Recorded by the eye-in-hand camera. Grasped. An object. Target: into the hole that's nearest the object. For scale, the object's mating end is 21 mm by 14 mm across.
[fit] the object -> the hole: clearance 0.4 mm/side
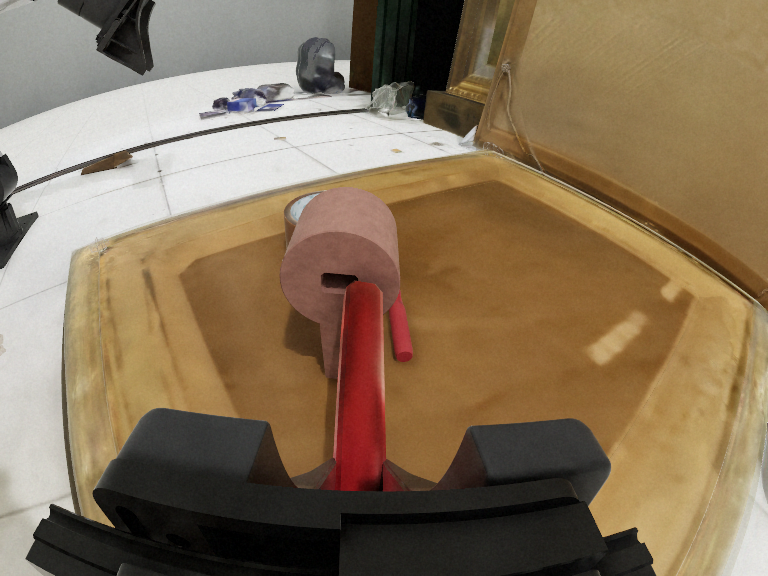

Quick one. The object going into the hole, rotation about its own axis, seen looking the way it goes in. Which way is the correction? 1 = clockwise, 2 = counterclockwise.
2
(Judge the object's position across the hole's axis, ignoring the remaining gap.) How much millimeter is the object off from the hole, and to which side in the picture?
14.2 mm to the right
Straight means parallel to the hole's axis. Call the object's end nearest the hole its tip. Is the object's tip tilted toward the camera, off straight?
Yes.
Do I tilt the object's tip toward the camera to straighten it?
No.
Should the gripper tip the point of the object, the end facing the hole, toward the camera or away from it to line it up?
Away from it
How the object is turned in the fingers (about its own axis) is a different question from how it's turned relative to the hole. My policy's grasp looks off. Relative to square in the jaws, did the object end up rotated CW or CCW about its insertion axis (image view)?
CW
